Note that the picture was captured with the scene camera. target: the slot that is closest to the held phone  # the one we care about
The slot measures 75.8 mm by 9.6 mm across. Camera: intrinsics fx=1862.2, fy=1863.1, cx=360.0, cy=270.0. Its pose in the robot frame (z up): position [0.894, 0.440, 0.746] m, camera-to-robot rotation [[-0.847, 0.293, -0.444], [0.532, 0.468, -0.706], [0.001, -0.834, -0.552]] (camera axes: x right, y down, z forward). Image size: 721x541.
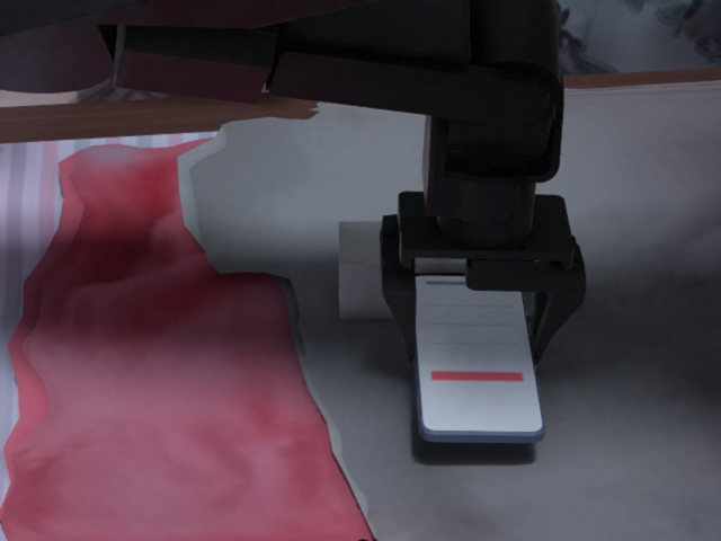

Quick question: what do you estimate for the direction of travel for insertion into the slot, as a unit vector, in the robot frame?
[-0.52, -0.86, 0.00]

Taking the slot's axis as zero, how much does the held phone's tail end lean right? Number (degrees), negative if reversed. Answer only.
0.1

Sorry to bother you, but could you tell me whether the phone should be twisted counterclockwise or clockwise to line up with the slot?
Counterclockwise

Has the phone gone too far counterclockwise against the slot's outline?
No

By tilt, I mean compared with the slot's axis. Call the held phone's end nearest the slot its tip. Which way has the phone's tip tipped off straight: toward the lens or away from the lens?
Toward the lens, by 1.6°.

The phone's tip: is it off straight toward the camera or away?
Toward, by 1.6°.

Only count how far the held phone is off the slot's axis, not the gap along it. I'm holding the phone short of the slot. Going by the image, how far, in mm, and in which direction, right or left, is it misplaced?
1.6 mm, right

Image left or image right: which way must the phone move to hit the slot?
Image left

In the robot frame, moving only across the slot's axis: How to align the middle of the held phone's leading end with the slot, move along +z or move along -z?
-z

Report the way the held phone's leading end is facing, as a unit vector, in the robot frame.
[-0.51, -0.86, 0.03]

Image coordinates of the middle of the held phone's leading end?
(464, 280)

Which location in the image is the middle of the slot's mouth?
(462, 279)

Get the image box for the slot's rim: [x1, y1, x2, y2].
[405, 272, 519, 285]

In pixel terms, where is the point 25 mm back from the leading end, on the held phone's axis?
(467, 302)

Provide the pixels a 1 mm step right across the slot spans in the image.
1.5

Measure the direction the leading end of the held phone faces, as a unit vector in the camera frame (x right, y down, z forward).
[-0.02, -0.57, 0.82]

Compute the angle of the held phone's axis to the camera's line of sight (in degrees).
35.7

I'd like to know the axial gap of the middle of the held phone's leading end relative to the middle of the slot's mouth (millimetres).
5.4

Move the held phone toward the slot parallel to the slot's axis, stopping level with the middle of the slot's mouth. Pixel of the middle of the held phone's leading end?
(464, 275)

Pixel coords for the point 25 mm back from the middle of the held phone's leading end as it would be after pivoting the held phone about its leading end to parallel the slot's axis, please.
(467, 301)
